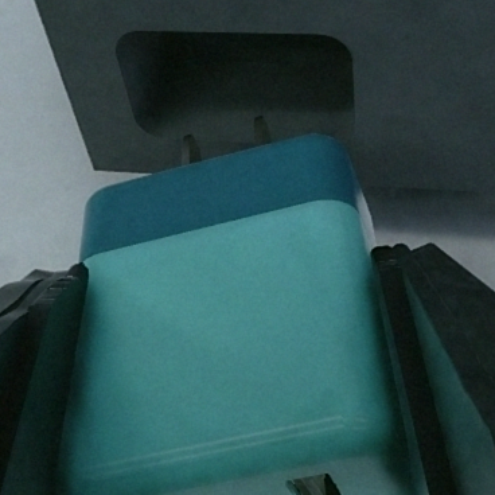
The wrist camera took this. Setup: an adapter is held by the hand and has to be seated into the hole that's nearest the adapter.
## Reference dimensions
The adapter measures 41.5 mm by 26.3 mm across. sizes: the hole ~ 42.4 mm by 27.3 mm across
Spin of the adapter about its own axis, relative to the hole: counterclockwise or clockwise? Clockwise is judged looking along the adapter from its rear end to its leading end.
counterclockwise

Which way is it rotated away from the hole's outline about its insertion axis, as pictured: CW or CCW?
CCW

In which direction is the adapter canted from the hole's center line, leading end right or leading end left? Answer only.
left

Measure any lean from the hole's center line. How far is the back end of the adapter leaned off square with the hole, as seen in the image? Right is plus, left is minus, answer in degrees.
13°
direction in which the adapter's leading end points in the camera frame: [-0.06, -0.67, 0.74]

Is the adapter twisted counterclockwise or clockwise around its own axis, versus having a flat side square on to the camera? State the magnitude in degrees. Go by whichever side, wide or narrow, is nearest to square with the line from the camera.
counterclockwise, 17°
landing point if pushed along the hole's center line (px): (237, 90)

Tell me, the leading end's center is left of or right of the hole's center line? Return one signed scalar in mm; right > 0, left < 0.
0.1

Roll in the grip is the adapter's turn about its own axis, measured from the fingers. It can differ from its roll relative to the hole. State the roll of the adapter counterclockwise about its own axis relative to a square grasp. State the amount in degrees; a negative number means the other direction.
10
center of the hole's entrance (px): (236, 90)
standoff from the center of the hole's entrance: 10.3 mm
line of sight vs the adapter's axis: 47°
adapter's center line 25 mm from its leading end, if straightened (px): (195, 251)
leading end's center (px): (226, 131)
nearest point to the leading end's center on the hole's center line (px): (225, 131)
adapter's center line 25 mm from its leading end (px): (232, 252)

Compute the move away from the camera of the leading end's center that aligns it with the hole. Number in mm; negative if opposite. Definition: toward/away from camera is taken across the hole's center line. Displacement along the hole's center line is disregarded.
0.1

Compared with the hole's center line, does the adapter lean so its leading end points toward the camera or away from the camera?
away

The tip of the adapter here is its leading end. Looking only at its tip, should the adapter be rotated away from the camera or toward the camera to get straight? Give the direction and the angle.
Toward the camera, 3°
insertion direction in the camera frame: [0.16, -0.66, 0.73]
